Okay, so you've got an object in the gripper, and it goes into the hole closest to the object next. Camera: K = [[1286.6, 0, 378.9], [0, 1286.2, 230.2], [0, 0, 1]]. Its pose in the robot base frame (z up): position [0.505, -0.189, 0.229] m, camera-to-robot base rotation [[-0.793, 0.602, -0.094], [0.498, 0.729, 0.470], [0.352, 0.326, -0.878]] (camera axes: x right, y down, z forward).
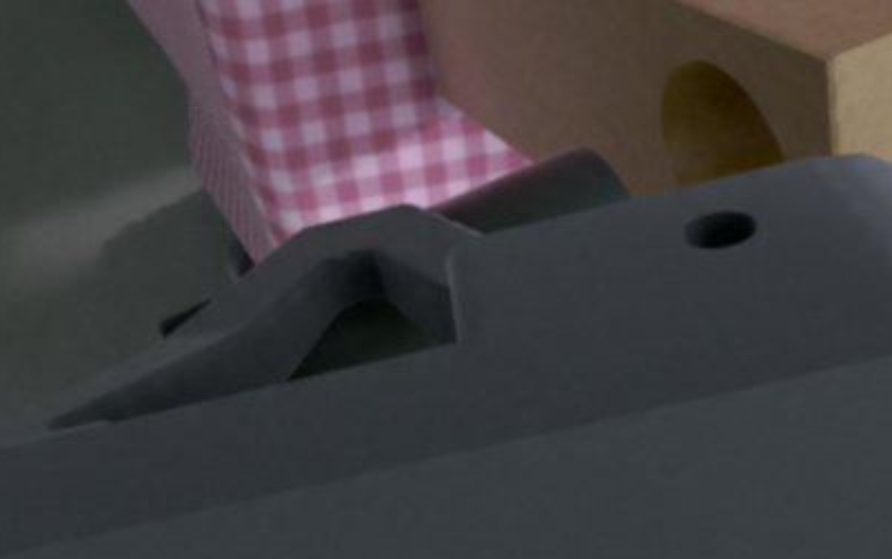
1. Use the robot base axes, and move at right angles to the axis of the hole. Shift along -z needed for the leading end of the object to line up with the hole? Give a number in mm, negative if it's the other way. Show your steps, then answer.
Move down in the image ≈ -1.7 mm, along [0.25, 0.83, 0.49]
Move farther from the camera ≈ -3.1 mm, along [0.14, 0.47, -0.87]
z: -1.7 × 0.49 + -3.1 × -0.87 = 1.9 mm
Answer: -1.9
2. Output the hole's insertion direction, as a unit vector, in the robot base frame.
[-0.96, 0.29, 0.00]
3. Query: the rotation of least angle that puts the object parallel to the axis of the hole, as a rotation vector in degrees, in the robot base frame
[0, 1, -1]
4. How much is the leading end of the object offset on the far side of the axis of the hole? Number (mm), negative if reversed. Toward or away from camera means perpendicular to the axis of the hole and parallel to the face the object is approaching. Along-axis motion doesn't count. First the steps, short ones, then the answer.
Leading end at [605, 228], hole at [723, 164]
Gap along the axis ≈ 15.8 mm
Pushed straight in, it lands at [717, 181]
Its miss has a component of 12.2 px farther from the camera
Scale that way ≈ 3.98 px/mm
Offset = 12.2 / 3.98 = 3.1 mm
Answer: 3.1
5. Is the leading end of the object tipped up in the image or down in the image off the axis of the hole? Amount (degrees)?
Up, 1 degree
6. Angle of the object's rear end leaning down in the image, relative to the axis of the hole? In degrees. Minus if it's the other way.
1
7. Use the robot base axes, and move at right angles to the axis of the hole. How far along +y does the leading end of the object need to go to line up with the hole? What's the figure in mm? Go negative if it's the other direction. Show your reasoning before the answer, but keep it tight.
Move down in the image ≈ -1.7 mm, along [0.25, 0.83, 0.49]
Move farther from the camera ≈ -3.1 mm, along [0.14, 0.47, -0.87]
y: -1.7 × 0.83 + -3.1 × 0.47 = -2.9 mm
Answer: -2.9
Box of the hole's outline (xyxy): [661, 59, 793, 266]
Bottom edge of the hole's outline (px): [767, 265]
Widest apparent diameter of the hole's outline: 221 px
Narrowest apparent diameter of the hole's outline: 107 px
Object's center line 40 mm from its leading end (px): [301, 363]
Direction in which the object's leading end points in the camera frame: [0.90, -0.38, 0.23]
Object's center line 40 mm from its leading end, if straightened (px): [298, 357]
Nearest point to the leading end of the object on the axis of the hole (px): [609, 211]
